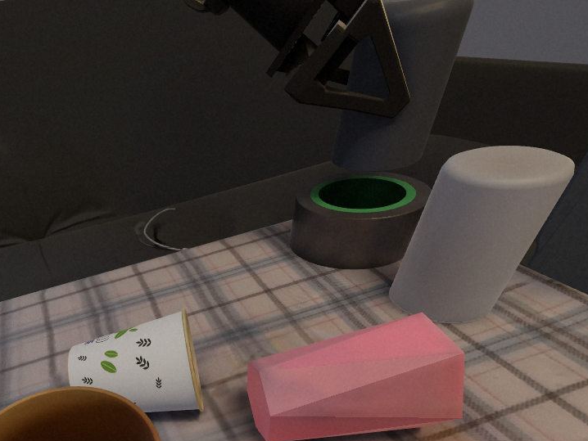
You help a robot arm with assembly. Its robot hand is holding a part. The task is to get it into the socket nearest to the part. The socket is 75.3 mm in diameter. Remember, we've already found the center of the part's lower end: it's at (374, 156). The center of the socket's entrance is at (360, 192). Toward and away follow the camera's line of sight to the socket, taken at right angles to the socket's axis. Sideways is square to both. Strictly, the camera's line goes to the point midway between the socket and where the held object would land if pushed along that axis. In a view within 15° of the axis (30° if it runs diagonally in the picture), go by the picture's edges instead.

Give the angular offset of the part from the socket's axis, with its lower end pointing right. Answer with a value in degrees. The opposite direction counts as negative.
0
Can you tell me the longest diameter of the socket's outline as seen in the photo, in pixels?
88 px
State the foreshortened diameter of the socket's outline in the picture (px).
31 px
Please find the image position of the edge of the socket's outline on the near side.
(356, 208)
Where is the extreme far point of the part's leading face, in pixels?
(378, 142)
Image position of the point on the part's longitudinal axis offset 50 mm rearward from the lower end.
(393, 88)
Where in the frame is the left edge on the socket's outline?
(318, 191)
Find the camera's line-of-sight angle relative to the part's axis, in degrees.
72 deg
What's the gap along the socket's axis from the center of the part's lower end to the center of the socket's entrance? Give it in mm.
30.8 mm
